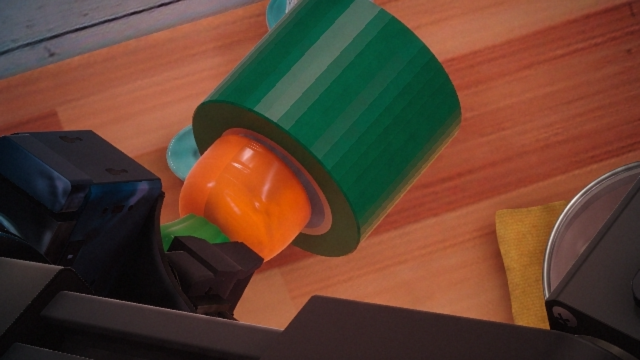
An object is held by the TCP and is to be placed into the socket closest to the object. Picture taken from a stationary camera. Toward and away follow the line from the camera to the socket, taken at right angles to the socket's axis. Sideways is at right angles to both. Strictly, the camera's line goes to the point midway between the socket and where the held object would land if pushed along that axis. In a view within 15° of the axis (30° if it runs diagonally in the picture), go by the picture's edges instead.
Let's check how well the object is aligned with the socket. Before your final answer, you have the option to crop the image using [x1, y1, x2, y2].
[160, 80, 370, 290]
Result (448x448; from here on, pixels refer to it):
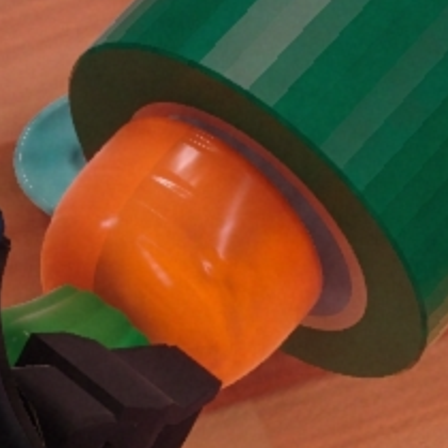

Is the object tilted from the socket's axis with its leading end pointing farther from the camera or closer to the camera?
Farther

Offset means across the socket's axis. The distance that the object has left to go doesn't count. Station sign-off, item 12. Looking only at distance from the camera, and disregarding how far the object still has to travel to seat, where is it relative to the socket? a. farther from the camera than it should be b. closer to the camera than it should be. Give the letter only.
a

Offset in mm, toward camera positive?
-1.7 mm
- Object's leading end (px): (218, 211)
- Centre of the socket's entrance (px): (242, 216)
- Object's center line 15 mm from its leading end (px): (153, 283)
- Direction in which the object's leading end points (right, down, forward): [0.59, -0.66, 0.46]
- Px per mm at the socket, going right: 7.2
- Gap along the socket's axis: 1.3 mm
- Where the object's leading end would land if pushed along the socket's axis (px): (223, 205)
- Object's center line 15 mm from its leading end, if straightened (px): (151, 284)
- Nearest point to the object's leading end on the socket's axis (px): (237, 222)
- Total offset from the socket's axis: 3.4 mm
